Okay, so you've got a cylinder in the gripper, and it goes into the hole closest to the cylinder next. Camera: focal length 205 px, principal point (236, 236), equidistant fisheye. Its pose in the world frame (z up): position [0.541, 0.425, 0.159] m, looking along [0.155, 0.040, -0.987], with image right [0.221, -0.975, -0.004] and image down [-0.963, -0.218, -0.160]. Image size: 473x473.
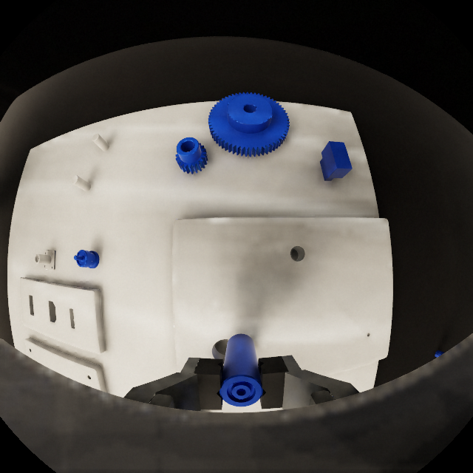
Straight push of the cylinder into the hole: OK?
Not yet. Move the cylinder 8.4 mm to the left and 4.8 mm further from the camera. Then guide it straight in.
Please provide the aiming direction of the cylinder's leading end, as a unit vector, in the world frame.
[0.02, -0.01, -1.00]
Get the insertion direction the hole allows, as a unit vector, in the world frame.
[0.00, 0.00, -1.00]
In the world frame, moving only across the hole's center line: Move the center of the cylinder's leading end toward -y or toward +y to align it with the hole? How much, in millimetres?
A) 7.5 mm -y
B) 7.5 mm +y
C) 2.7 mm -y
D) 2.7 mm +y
B
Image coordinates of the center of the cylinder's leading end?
(240, 345)
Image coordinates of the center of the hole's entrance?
(226, 352)
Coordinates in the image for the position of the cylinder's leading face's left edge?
(227, 345)
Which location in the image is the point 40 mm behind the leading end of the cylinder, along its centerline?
(241, 380)
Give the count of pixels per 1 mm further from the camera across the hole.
1.5
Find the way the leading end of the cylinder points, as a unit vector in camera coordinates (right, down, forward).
[0.02, 0.14, 0.99]
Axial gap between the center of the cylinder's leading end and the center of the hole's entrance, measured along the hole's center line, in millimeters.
0.3 mm
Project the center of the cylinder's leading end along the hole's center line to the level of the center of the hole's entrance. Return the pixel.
(240, 345)
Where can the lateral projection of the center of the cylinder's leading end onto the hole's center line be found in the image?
(226, 352)
